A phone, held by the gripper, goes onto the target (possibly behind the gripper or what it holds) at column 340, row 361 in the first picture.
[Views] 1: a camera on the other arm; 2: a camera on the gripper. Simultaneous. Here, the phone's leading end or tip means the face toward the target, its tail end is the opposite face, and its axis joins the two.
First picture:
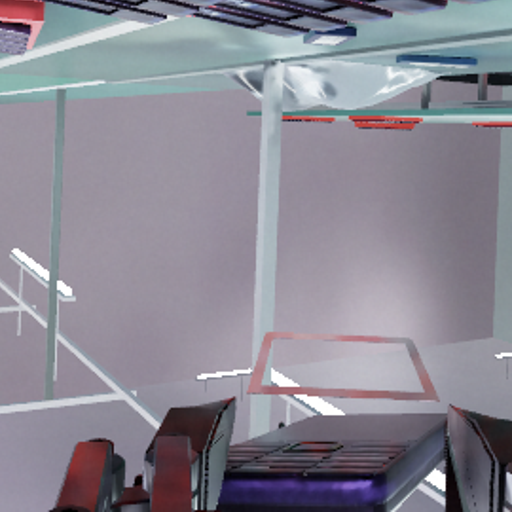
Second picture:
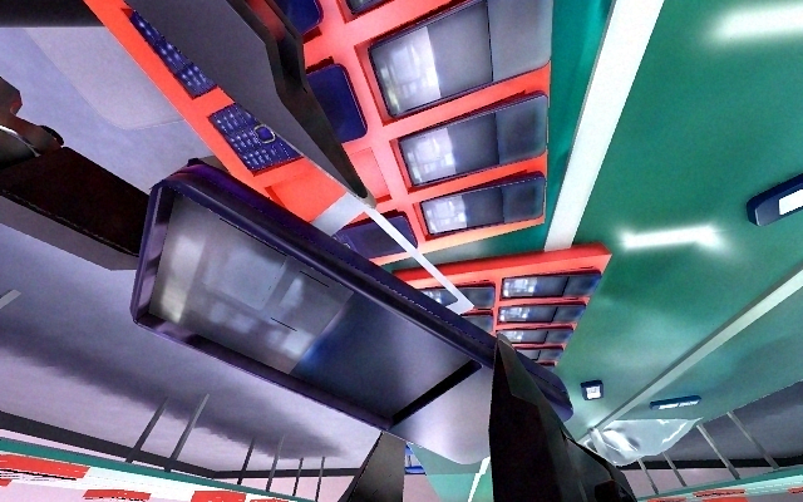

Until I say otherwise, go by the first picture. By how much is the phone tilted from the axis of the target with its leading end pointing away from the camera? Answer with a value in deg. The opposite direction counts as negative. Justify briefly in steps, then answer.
Leading end at [337, 433]
10 mm back along its center line: [338, 470]
If it were straight, that would be at [335, 468]
The difference has a component of 2.6 px nearer to the camera
At about 1.29 px/mm, that's 2.6 / 1.29 = 2.0 mm
Its tail end leans asin(2.0 / 10) = 12° that way, so its leading end points further from the camera
Answer: +12
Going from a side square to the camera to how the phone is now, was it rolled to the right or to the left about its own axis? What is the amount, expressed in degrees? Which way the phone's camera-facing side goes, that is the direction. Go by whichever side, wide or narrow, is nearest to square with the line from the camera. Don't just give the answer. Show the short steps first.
Across its leading end, its midline runs from [252, 434] to [426, 433]
Square to the camera, that would run from [246, 437] to [427, 430]
So it's rolled about 15° to the left
Answer: 15° left
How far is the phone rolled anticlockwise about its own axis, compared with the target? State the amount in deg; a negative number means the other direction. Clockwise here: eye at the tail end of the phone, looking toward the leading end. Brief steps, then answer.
Across its leading end, its midline runs from [252, 434] to [426, 433]
Matched to the target, that would run from [246, 437] to [427, 430]
So it's rolled about 16° anticlockwise
Answer: +16
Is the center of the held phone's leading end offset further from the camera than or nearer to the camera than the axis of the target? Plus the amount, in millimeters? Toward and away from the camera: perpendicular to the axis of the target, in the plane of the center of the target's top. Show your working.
The first picture: leading end at [337, 433], target at [340, 361]
The second picture: leading end at [372, 338], target at [376, 288]
Let g be the gap along the axis, d the offset away from the first picture's camera, and s the offset to the right in the first picture
s ≈ -0.2 mm
In the first picture it looks 20.5 mm out along the axis: 0.97 g - 0.25 d = 20.5
In the second picture it looks -0.1 mm across the axis (right is positive): 0.74 d + 0.68 s = -0.1
Solving: g = 21.1 mm, d = 0.0 mm
Answer: 0.0 mm
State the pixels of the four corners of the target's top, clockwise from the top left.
[264, 330], [412, 336], [441, 402], [245, 394]
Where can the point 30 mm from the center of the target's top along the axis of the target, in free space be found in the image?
[336, 464]
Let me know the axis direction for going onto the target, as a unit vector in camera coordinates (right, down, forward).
[0.04, -1.00, 0.00]
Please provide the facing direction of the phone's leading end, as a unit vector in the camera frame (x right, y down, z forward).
[-0.04, -0.98, 0.21]
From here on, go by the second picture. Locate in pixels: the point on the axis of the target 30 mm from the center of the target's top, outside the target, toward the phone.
[370, 364]
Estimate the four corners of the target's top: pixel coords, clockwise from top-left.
[257, 266], [353, 186], [476, 306], [389, 343]
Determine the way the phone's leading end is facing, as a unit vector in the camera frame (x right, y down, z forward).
[0.06, -0.50, 0.87]
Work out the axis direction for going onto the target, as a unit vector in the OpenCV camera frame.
[-0.01, -0.67, 0.74]
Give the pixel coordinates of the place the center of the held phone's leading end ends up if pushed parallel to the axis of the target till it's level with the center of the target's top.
[376, 288]
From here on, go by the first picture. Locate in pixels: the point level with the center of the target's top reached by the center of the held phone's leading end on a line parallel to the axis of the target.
[339, 361]
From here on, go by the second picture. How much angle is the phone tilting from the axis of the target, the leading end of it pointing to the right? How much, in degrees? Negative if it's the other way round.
+5
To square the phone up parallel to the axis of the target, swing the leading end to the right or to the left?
Left
